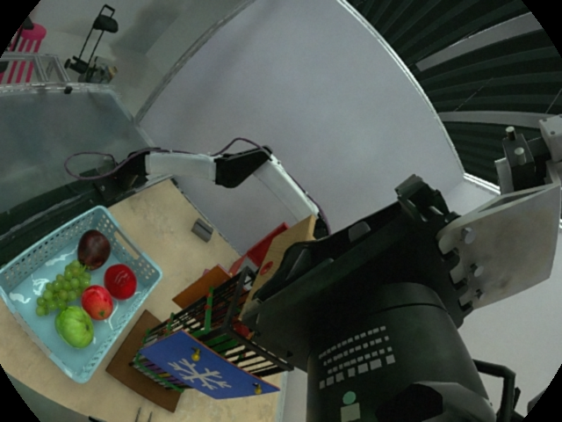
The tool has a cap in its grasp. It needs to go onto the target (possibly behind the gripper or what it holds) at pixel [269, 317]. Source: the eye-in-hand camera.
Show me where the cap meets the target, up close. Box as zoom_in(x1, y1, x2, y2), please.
zoom_in(170, 212, 380, 422)
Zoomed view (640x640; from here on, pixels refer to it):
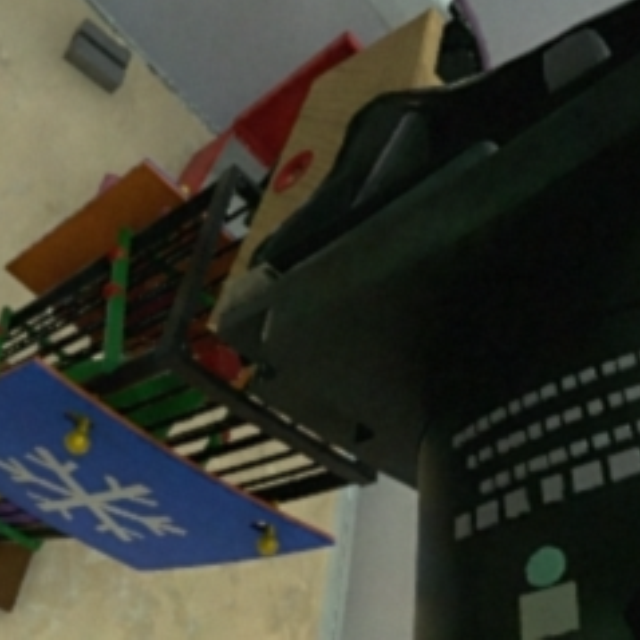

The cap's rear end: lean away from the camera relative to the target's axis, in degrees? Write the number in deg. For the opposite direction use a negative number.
-10

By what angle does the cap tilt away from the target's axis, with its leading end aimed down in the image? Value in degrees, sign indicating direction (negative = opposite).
-7

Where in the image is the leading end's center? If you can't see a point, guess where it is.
[380, 278]

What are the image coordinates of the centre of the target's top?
[301, 320]

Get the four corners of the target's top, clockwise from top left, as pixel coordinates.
[234, 161], [387, 295], [378, 484], [167, 353]

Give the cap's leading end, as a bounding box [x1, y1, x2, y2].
[205, 79, 484, 479]

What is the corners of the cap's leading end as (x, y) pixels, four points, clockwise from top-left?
[314, 79], [484, 244], [451, 479], [205, 325]

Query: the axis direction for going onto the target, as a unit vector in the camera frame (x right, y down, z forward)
[-0.75, 0.58, 0.31]

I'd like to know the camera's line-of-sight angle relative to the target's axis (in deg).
54°

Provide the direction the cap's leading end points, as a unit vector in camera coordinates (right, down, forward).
[-0.71, 0.50, 0.50]

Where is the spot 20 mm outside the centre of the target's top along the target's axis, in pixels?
[342, 300]

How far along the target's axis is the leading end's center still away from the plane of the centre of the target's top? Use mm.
38 mm

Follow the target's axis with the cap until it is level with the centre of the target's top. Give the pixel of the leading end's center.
[300, 319]
